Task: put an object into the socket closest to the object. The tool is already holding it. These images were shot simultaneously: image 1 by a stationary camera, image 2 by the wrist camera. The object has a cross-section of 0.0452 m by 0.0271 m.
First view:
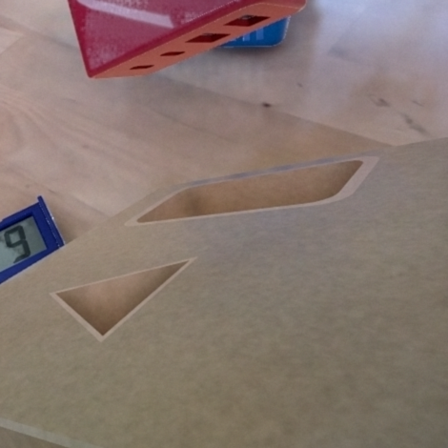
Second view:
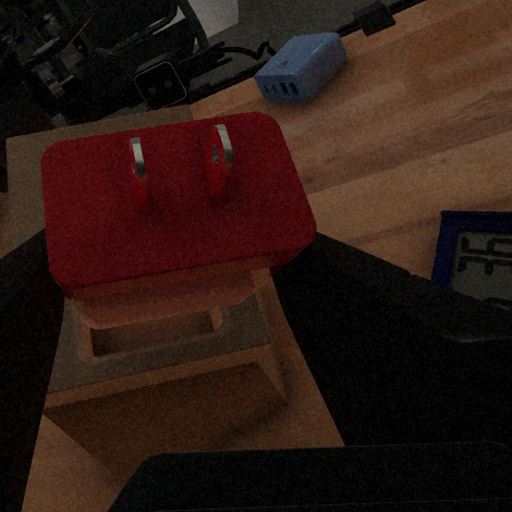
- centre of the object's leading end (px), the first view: [190, 46]
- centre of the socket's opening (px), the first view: [242, 192]
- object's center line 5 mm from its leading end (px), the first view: [184, 24]
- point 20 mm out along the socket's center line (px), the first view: [220, 108]
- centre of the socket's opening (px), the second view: [147, 300]
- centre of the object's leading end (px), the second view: [158, 266]
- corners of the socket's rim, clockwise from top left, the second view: [75, 274], [201, 247], [225, 328], [86, 359]
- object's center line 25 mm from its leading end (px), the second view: [163, 240]
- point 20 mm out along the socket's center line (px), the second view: [145, 281]
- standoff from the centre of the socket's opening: 35.0 mm
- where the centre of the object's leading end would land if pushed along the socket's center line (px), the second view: [159, 302]
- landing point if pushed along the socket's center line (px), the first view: [229, 192]
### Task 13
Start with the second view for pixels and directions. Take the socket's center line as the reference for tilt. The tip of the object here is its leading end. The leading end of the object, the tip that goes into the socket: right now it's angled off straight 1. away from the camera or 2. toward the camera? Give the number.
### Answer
1
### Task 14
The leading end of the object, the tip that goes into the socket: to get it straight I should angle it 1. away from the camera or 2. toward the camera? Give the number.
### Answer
2
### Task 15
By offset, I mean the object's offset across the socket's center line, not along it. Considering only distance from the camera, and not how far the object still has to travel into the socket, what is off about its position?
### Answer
It is too close to the camera
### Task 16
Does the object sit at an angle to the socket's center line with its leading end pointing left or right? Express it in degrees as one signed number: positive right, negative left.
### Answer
-3
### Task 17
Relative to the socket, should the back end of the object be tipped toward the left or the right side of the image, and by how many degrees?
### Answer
Toward the left side, 3 degrees
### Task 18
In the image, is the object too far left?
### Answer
No
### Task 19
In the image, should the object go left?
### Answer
Yes
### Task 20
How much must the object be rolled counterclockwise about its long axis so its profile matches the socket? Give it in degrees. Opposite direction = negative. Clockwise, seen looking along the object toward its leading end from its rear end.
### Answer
1
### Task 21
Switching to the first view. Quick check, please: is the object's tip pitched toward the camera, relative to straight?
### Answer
Yes
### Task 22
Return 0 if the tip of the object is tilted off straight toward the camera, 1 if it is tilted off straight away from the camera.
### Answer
0
